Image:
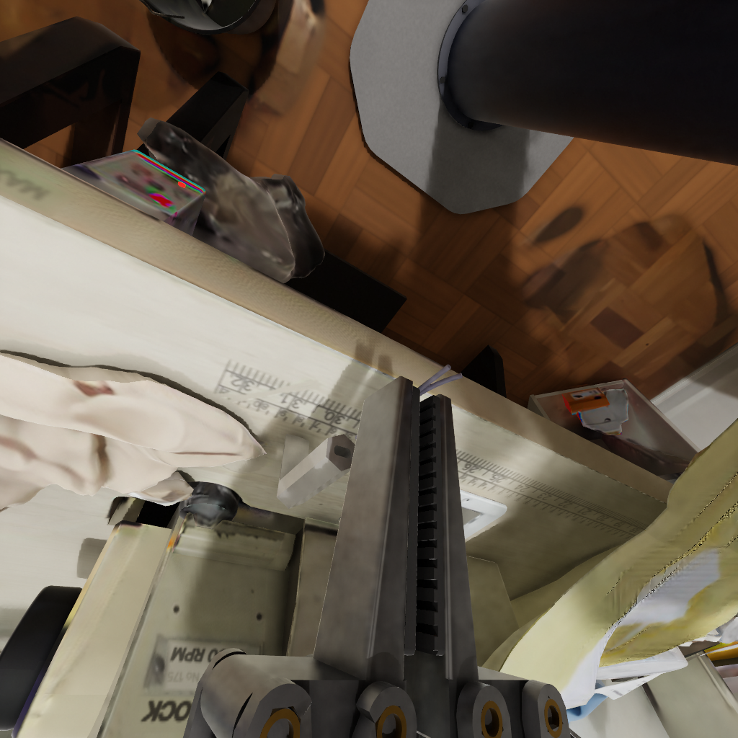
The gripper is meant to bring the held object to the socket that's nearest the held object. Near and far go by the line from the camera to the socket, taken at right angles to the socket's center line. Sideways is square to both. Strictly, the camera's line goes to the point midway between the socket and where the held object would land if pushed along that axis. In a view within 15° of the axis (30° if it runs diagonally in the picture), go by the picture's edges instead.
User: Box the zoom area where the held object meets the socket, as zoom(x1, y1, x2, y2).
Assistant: zoom(300, 410, 400, 510)
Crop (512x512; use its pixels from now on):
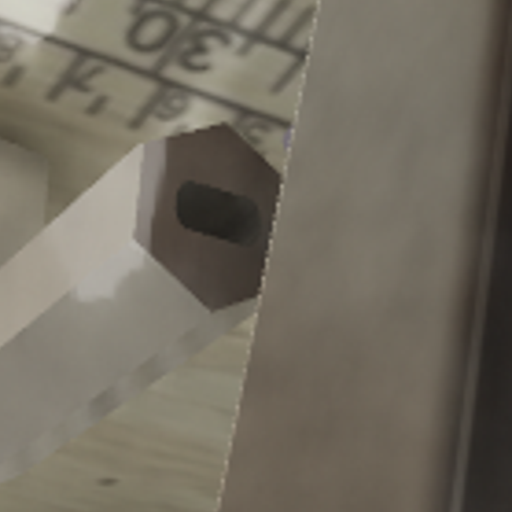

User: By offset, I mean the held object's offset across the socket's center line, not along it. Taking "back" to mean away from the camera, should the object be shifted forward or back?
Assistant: forward

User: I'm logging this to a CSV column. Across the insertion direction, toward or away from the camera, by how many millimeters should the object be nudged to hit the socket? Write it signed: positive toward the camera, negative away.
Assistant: 2.3

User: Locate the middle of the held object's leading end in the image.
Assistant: (297,156)

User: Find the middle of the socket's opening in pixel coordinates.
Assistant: (218,213)

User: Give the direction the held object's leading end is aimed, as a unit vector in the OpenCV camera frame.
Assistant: [-0.54, 0.54, 0.64]

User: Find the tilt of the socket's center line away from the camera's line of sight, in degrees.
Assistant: 37.0

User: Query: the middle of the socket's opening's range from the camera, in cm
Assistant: 13.6 cm

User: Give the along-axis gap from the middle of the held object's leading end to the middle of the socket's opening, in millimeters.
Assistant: 8.6

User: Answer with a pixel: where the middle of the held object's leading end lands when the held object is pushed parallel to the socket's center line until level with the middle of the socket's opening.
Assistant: (240,201)
